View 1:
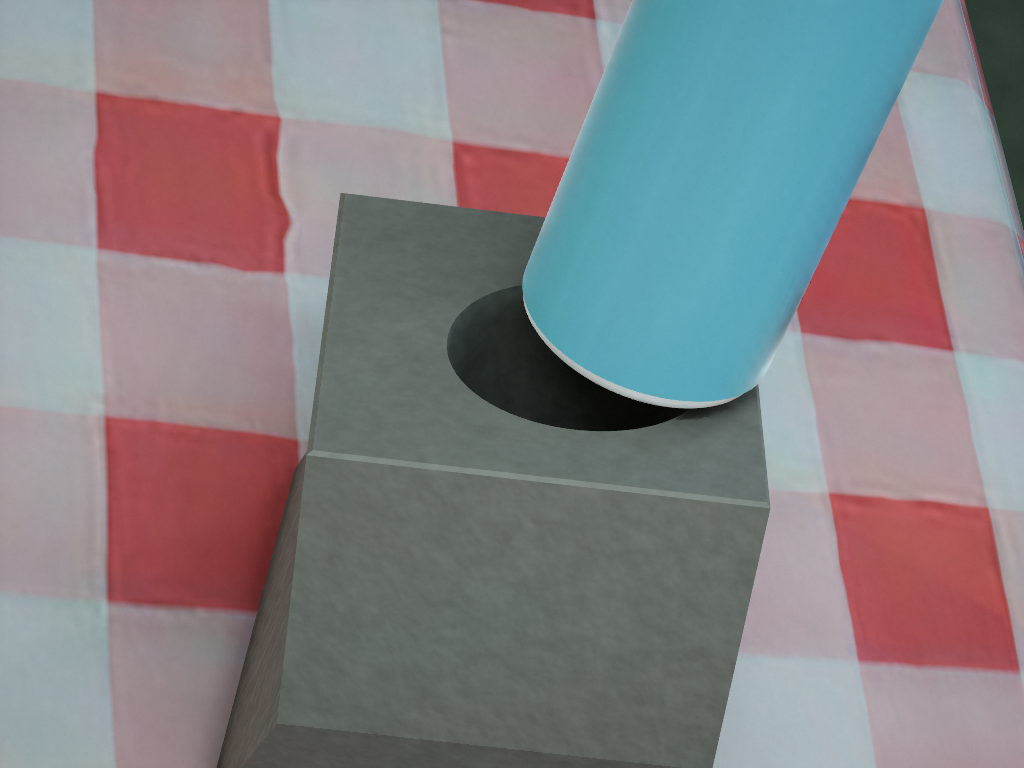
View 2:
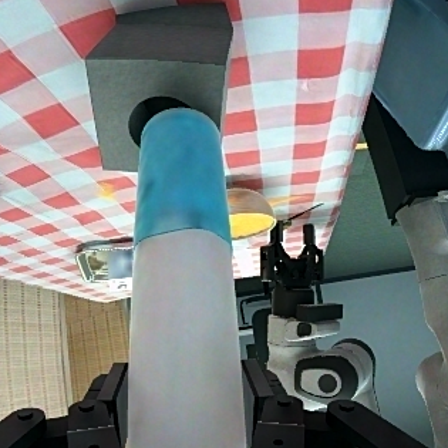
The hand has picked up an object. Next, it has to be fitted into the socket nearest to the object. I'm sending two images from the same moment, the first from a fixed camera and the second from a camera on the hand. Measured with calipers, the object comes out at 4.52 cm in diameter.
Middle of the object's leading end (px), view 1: (639, 331)
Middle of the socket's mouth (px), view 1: (576, 355)
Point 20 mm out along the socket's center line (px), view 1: (593, 258)
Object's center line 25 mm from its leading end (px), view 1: (688, 219)
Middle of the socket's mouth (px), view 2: (165, 129)
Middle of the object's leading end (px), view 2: (180, 135)
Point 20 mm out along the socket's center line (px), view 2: (158, 148)
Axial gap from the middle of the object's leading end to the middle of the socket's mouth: 6 mm
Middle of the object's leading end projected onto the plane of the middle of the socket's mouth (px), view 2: (182, 130)
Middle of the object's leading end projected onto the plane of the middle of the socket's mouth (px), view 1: (633, 361)
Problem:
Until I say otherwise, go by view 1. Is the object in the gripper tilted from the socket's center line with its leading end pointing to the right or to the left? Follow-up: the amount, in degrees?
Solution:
Left, 10.8 degrees
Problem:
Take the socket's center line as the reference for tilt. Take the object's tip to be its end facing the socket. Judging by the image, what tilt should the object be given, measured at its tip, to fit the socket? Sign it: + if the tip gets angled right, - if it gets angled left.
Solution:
10.8°
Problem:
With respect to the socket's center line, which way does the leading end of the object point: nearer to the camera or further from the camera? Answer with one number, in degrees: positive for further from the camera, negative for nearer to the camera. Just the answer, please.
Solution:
2.8
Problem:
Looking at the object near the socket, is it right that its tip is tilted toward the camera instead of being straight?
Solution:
No
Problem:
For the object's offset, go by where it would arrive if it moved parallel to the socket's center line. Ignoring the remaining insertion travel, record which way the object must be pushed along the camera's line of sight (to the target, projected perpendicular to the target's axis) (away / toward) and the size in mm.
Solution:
Toward, 1 mm
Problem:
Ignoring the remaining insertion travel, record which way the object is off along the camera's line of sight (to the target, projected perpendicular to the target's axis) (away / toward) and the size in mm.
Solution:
Away, 1 mm
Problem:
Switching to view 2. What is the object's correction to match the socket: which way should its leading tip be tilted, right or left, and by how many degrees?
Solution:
Right, 11.1 degrees
